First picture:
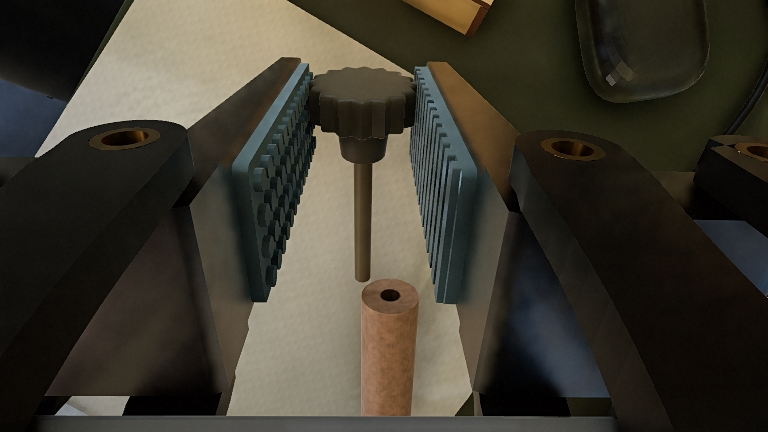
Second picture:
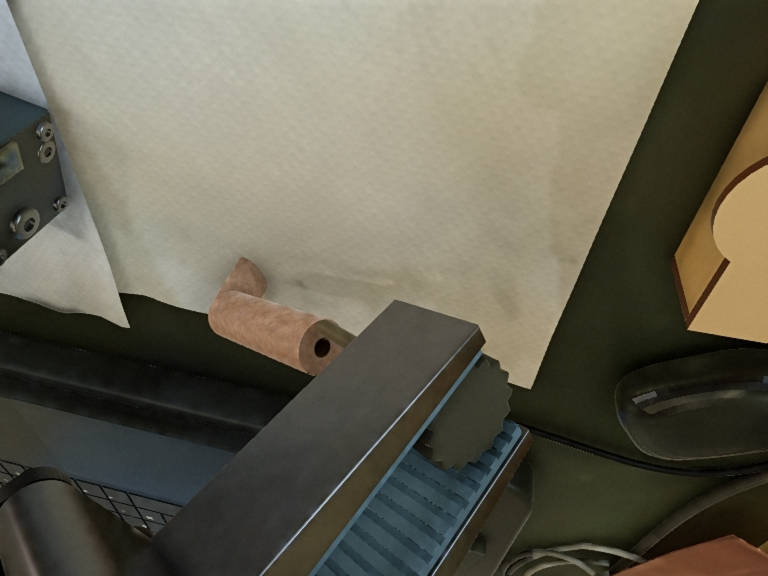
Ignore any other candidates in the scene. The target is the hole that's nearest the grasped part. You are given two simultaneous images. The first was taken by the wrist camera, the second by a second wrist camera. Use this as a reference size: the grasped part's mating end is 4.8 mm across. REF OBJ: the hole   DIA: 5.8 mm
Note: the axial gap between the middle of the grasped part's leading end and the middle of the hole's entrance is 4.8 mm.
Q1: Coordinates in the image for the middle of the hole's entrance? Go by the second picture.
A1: (322, 347)

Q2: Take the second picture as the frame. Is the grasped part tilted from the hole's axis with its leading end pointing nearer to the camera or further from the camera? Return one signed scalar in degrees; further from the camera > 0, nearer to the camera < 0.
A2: +4

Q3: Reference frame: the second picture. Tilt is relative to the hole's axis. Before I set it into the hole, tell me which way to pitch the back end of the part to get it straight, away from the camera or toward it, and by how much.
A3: Away from the camera by 4°

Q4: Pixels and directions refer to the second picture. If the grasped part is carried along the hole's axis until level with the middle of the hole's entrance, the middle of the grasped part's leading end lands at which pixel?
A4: (313, 323)

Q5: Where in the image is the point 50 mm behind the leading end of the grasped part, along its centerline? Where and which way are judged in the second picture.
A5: (440, 396)

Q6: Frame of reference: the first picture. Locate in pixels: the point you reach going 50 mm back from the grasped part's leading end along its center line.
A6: (363, 123)

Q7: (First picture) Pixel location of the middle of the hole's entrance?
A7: (390, 295)

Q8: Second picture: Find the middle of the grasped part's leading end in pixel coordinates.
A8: (323, 326)

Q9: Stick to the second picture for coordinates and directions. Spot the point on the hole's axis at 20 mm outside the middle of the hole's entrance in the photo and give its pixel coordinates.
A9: (366, 363)

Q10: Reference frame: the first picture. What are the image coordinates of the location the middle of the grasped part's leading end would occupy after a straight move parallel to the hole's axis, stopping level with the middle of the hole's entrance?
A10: (362, 290)

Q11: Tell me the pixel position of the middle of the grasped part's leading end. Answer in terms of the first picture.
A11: (362, 277)

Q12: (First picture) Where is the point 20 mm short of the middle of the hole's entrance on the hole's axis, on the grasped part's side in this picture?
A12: (392, 238)

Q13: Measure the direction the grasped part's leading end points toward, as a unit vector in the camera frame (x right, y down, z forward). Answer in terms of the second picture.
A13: [-0.60, -0.25, 0.76]

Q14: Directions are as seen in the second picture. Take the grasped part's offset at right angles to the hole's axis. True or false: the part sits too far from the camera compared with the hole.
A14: False

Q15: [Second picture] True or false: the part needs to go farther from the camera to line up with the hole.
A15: True

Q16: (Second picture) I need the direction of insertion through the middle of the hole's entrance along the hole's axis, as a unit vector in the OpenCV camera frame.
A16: [-0.69, -0.15, 0.71]

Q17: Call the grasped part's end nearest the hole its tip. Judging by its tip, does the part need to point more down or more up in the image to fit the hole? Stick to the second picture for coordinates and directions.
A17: down

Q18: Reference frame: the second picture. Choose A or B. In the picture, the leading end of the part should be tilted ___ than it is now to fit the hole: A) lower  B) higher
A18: A
